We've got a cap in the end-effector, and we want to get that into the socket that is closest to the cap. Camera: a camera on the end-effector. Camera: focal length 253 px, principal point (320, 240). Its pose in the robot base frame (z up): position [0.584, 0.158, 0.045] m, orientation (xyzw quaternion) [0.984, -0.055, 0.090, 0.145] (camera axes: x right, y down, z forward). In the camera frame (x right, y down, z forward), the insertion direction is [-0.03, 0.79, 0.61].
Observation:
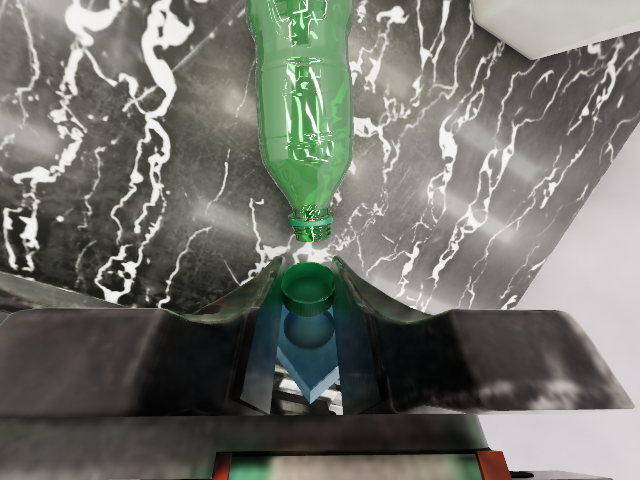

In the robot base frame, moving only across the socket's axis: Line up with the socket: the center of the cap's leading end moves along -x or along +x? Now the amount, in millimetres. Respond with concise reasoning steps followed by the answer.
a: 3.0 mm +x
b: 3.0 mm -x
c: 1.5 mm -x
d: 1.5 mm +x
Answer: Move right ≈ 0.6 mm, along [0.98, -0.09, 0.15]
Move farther from the camera ≈ 5.2 mm, along [0.17, 0.35, -0.92]
x: 0.6 × 0.98 + 5.2 × 0.17 = 1.5 mm
=> d
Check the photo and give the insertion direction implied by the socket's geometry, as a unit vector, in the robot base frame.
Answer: [-0.03, -0.93, -0.36]
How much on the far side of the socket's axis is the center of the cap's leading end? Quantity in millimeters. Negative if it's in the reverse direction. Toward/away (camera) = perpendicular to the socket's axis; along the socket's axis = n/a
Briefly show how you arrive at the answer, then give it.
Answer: Leading end at (308, 296), socket at (309, 324)
Gap along the axis ≈ 35.0 mm
Pushed straight in, it lands at (308, 331)
Its miss has a component of 7.0 px closer to the camera
Scale that way ≈ 1.34 px/mm
Offset = 7.0 / 1.34 = 5.2 mm
=> -5.2
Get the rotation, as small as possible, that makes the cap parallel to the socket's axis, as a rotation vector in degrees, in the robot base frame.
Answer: [-2, 0, 0]
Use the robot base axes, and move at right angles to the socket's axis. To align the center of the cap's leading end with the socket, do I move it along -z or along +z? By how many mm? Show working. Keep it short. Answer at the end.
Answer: Move right ≈ 0.6 mm, along [0.98, -0.09, 0.15]
Move farther from the camera ≈ 5.2 mm, along [0.17, 0.35, -0.92]
z: 0.6 × 0.15 + 5.2 × -0.92 = -4.7 mm
=> 4.7 mm -z
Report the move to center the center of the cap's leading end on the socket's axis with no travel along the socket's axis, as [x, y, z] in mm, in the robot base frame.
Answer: [1.5, 1.7, -4.7]
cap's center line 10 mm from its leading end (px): (308, 284)
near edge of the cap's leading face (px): (308, 318)
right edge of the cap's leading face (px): (334, 295)
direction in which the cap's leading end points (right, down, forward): [-0.04, 0.78, 0.63]
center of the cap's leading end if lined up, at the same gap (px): (309, 289)
